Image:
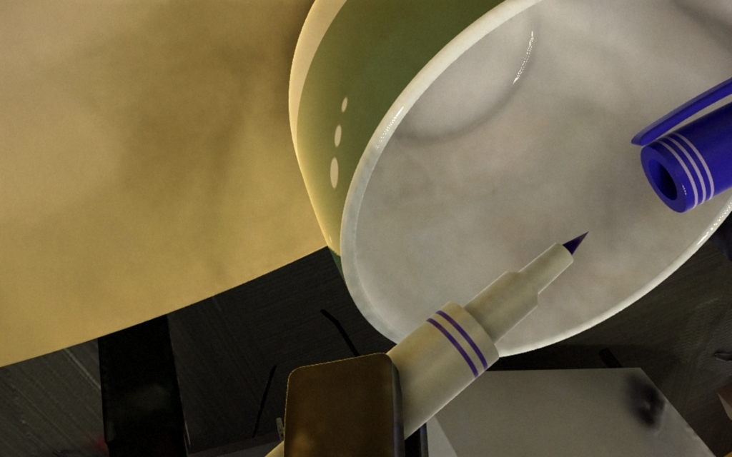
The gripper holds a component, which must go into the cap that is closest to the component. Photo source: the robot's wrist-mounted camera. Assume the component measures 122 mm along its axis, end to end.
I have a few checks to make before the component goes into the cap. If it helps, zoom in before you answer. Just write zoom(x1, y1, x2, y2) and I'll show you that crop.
zoom(402, 60, 732, 390)
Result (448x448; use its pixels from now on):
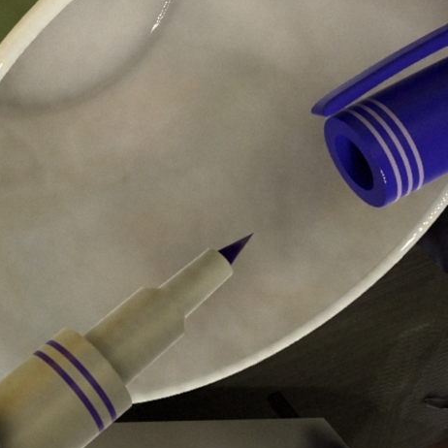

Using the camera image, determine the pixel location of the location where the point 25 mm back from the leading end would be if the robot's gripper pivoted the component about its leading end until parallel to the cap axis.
(119, 303)

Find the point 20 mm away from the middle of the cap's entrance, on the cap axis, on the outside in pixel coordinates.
(250, 216)

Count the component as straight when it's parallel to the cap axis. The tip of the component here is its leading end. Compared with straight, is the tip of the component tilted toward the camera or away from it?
The tip is tilted 13° away from the camera.

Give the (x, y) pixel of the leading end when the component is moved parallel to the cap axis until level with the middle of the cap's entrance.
(379, 167)

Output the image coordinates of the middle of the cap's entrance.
(353, 162)

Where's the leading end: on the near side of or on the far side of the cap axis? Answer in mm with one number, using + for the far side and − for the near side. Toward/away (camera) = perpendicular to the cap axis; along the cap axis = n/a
-8.7

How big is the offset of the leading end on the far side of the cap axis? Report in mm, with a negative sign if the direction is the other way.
-8.7

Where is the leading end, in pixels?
(254, 232)

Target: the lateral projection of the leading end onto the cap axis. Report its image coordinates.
(236, 224)

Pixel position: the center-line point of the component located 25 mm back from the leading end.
(143, 327)

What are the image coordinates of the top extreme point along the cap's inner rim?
(337, 135)

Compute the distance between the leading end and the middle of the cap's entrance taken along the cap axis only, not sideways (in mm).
22.7 mm

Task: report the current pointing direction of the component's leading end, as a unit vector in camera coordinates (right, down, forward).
[0.77, -0.60, 0.19]

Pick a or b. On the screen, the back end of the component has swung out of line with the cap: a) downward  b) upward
a

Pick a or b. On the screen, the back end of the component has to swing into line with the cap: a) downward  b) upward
b

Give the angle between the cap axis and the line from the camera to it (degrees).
70 degrees
